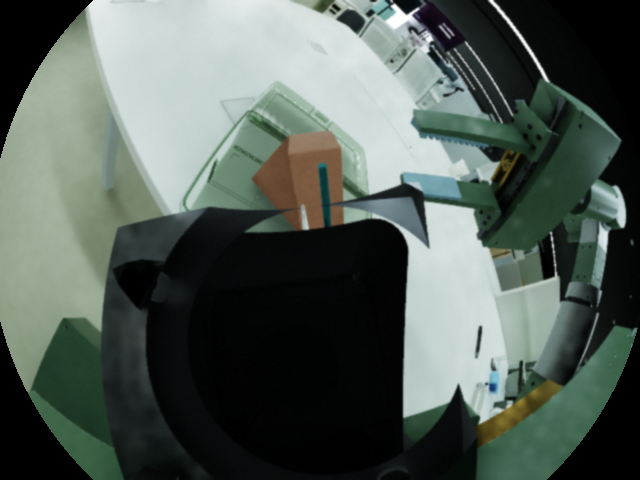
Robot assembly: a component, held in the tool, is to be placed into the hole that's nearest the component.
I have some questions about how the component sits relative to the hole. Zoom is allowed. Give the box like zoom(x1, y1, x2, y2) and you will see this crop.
zoom(200, 110, 380, 290)
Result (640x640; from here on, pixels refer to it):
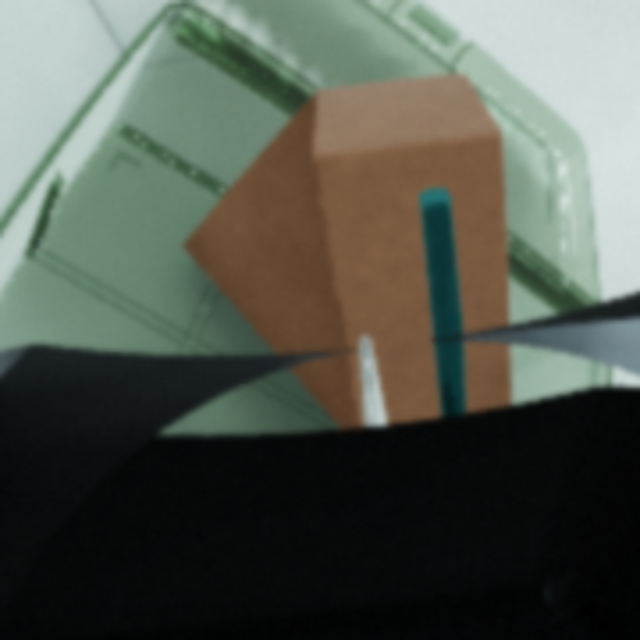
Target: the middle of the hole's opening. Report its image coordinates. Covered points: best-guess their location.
(448, 334)
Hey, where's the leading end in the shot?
(379, 413)
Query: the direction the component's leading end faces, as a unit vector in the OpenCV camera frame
[-0.13, -0.90, 0.41]
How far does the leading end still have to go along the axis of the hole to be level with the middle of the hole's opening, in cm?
1.4 cm
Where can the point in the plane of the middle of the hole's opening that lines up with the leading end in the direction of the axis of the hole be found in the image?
(375, 368)
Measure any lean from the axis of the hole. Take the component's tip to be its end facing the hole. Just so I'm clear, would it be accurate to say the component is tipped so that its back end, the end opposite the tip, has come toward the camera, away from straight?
No
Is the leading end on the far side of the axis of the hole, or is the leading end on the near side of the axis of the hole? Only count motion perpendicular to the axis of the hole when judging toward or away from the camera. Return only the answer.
Far side
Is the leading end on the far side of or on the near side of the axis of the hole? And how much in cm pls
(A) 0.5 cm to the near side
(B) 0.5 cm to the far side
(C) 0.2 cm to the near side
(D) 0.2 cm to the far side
B
